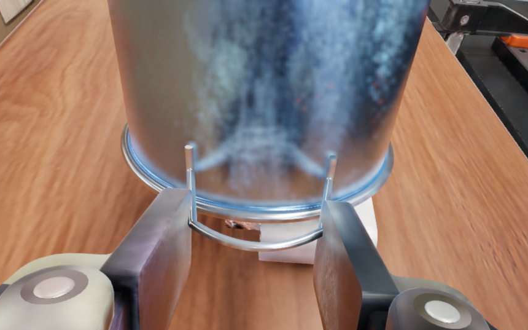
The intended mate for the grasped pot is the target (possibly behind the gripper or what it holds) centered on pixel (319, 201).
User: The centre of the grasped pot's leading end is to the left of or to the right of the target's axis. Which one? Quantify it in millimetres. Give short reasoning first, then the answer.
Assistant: Bottom at [261, 136], target at [319, 201]
Gap along the axis ≈ 28.8 mm
Pushed straight on, it lands at [258, 190]
Its miss has a component of 61.9 px to the left
Scale that way ≈ 2.37 px/mm
Offset = 61.9 / 2.37 = 26.1 mm
Final answer: left, 26.1 mm

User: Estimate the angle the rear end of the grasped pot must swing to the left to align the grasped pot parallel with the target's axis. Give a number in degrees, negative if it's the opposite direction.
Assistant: -1

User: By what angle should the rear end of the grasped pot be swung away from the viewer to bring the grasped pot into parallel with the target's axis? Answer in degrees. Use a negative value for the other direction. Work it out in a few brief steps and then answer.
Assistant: Bottom at [261, 136]
30 mm back along its center line: [267, 54]
If it were straight, that would be at [266, 60]
The difference has a component of 7.3 px away from the viewer
At about 1.55 px/mm, that's 7.3 / 1.55 = 4.7 mm
Its rear end leans asin(4.7 / 30) = 9° that way, so its bottom points toward the viewer
Final answer: -9

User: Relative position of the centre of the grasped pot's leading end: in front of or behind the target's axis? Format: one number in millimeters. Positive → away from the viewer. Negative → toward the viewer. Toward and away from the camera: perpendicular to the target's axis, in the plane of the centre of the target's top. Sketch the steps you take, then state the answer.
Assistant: Bottom at [261, 136], target at [319, 201]
Gap along the axis ≈ 28.8 mm
Pushed straight on, it lands at [258, 190]
Its miss has a component of 2.8 px away from the viewer
Scale that way ≈ 1.72 px/mm
Offset = 2.8 / 1.72 = 1.6 mm
Final answer: 1.6
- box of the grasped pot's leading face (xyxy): [121, 83, 392, 225]
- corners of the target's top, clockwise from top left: [264, 172], [370, 181], [379, 234], [260, 225]
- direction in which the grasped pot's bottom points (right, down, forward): [-0.10, 0.79, 0.61]
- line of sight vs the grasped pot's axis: 61°
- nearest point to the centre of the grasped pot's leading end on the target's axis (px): [331, 149]
